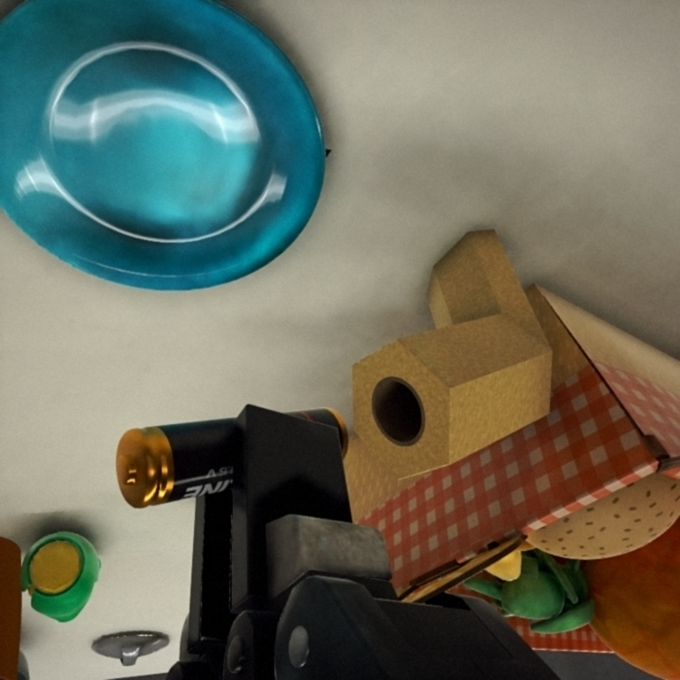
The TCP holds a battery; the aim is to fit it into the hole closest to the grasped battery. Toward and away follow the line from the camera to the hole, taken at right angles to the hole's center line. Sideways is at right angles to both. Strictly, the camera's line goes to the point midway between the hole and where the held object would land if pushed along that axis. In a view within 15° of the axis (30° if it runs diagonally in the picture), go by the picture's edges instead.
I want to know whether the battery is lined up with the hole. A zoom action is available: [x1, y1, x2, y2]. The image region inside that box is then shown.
[100, 280, 480, 660]
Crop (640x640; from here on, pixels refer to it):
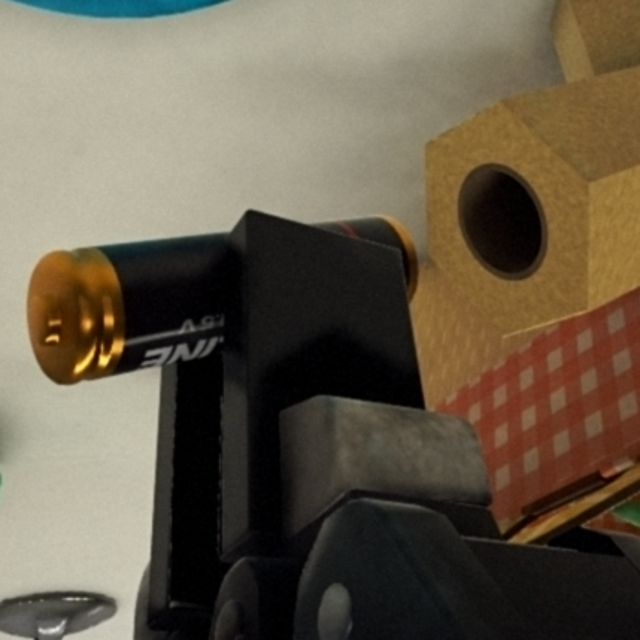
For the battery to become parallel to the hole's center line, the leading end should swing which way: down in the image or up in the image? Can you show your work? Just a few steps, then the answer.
Leading end at x=387, y=264
50 mm back along its center line: x=38, y=321
If it were straight, that would be at x=39, y=394
The difference has a component of 67.3 px up in the image
At about 9.56 px/mm, that's 67.3 / 9.56 = 7.0 mm
Its back end leans asin(7.0 / 50) = 8° that way, so its leading end points down in the image
So: up
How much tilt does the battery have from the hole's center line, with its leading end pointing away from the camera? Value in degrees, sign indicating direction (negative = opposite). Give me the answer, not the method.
5
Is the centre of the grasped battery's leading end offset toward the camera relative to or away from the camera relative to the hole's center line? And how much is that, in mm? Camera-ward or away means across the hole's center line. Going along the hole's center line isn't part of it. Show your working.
Leading end at x=387, y=264, hole at x=500, y=222
Gap along the axis ≈ 28.2 mm
Pushed straight in, it lands at x=516, y=216
Its miss has a component of 17.2 px toward the camera
Scale that way ≈ 4.42 px/mm
Offset = 17.2 / 4.42 = 3.9 mm
So: 3.9 mm toward
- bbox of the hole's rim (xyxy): [462, 170, 541, 273]
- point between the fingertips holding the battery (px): x=280, y=285
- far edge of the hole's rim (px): x=467, y=234
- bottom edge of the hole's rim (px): x=520, y=272
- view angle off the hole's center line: 45 deg
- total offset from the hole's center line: 3.9 mm
